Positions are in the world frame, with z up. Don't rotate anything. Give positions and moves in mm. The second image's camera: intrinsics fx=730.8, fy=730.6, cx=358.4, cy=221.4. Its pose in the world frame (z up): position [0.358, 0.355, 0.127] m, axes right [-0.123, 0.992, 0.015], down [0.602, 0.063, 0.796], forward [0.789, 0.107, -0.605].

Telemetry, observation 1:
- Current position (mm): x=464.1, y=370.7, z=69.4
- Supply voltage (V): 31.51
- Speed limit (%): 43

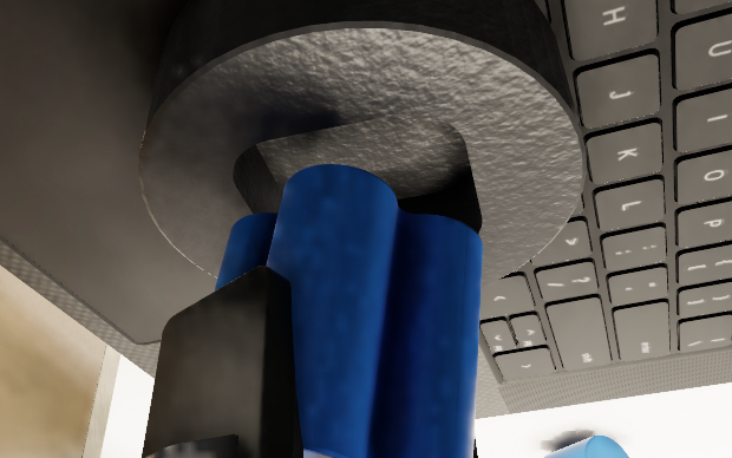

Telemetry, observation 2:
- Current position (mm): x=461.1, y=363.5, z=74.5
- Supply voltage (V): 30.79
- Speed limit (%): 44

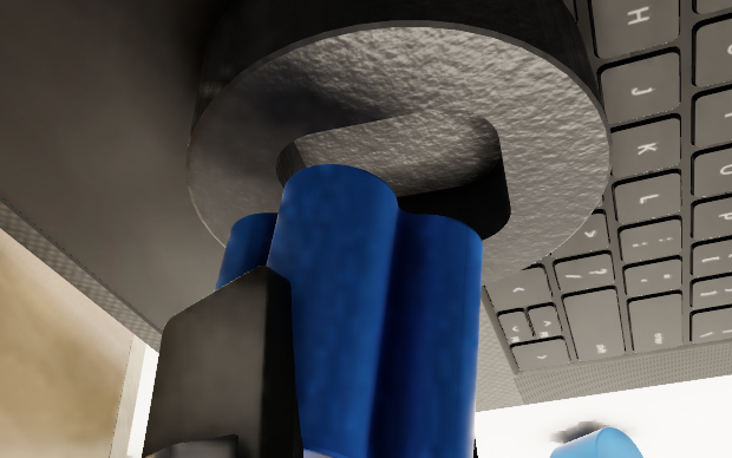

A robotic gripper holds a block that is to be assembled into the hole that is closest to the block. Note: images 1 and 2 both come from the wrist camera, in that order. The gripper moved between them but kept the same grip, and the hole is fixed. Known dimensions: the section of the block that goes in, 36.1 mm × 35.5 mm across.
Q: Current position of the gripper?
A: x=461.1, y=363.5, z=74.5
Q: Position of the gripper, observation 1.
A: x=464.1, y=370.7, z=69.4
